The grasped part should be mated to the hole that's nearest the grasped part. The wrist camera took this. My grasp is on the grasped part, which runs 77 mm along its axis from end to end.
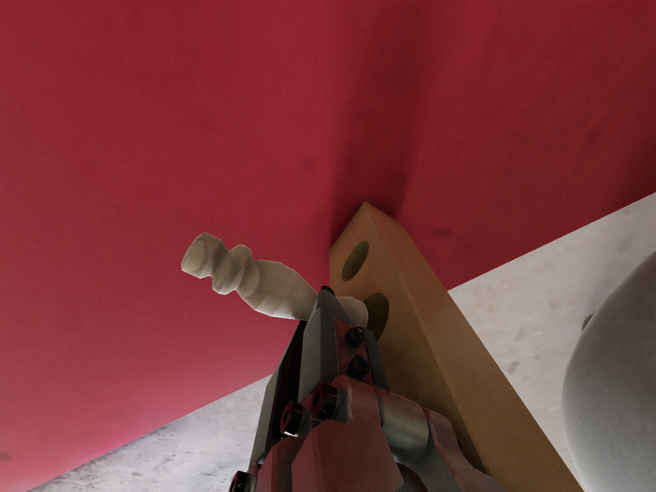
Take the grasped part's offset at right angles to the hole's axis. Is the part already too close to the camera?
No
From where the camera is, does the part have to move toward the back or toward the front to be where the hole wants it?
front
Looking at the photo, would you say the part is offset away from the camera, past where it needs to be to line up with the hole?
Yes
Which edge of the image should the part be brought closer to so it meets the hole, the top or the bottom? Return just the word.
top
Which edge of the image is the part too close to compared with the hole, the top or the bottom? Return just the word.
bottom
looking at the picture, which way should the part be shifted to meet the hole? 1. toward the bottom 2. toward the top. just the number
2
